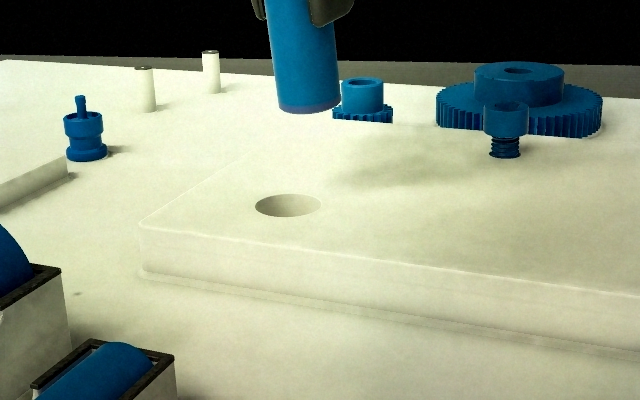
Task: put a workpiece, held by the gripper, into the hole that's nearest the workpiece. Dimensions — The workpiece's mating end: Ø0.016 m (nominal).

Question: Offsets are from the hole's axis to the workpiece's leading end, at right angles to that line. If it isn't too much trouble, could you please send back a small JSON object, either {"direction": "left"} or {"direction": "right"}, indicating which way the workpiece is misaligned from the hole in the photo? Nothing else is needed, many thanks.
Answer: {"direction": "right"}
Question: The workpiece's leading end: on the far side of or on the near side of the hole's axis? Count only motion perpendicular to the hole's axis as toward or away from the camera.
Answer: far side
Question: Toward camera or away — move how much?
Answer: 6.8 mm toward the camera.
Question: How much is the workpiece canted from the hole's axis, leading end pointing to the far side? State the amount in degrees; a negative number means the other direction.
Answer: +4
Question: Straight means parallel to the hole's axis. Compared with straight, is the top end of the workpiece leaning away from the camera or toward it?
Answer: Toward
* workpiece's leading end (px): (310, 104)
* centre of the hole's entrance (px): (288, 204)
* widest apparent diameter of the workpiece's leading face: 63 px
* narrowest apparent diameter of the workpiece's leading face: 20 px
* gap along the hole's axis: 24.3 mm
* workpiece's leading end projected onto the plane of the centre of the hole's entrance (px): (313, 194)
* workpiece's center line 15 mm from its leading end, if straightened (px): (308, 45)
